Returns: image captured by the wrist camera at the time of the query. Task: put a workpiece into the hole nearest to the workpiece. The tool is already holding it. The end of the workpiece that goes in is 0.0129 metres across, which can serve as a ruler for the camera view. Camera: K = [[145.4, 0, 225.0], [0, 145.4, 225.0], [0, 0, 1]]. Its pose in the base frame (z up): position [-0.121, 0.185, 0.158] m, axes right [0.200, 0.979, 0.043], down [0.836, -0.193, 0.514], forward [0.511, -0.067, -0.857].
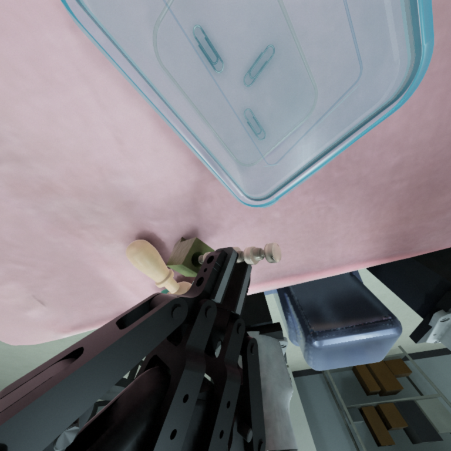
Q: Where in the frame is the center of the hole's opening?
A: x=198, y=259
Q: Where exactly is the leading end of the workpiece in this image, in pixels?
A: x=201, y=259
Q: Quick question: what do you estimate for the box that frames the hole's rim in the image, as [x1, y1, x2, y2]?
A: [191, 251, 205, 267]
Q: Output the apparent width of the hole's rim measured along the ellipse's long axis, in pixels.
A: 16
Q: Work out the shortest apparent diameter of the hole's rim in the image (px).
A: 13
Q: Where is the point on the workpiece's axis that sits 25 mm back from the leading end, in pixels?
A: x=217, y=258
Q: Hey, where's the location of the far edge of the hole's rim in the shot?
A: x=205, y=258
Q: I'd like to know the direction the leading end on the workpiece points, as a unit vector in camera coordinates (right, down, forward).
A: [-0.70, 0.21, 0.68]
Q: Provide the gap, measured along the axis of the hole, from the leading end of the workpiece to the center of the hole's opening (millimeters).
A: 2.5
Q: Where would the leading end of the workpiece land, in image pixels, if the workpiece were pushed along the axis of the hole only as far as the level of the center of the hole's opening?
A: x=200, y=259
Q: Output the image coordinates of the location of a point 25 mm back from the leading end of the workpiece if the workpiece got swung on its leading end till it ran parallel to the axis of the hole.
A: x=216, y=258
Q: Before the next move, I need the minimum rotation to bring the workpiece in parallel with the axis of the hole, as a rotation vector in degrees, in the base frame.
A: [2, -1, 2]
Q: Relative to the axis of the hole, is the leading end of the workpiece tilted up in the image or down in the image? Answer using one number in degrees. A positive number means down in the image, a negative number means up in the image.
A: -1
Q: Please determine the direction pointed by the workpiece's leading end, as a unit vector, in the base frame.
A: [0.39, -0.77, -0.50]
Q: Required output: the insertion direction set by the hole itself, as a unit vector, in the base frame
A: [0.42, -0.74, -0.53]
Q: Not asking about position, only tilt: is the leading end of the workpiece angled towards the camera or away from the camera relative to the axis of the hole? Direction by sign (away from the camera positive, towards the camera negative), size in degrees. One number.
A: -3
